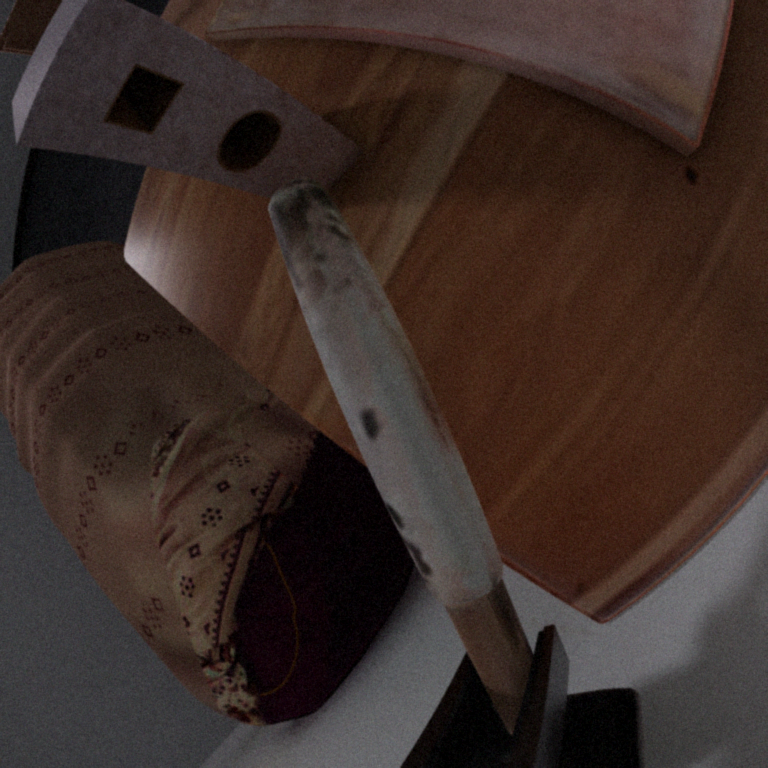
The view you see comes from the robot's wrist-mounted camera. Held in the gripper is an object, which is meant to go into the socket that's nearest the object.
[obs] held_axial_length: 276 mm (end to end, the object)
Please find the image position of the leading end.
(295, 195)
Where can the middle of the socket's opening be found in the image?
(250, 142)
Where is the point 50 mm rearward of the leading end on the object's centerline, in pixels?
(344, 304)
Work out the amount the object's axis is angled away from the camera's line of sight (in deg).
50°
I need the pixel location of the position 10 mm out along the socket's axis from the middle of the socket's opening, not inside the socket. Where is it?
(262, 153)
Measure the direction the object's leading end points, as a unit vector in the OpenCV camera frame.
[-0.41, -0.90, 0.14]
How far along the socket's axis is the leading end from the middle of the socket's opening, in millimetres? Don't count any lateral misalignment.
30 mm
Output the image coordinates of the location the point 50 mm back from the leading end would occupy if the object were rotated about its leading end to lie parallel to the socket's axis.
(381, 284)
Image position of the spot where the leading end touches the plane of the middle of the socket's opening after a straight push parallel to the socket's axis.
(256, 157)
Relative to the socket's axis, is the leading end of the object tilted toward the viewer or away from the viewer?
away
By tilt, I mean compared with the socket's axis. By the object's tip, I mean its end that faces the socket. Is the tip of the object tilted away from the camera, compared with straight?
Yes
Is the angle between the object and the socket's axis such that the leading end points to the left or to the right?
right
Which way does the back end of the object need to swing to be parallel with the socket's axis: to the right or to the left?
right
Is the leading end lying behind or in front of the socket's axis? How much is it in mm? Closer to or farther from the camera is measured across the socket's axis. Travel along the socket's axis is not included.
behind, 10 mm
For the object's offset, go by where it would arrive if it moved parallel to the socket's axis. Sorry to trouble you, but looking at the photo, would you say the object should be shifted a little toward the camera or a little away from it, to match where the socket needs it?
toward
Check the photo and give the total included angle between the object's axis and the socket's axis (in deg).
17°
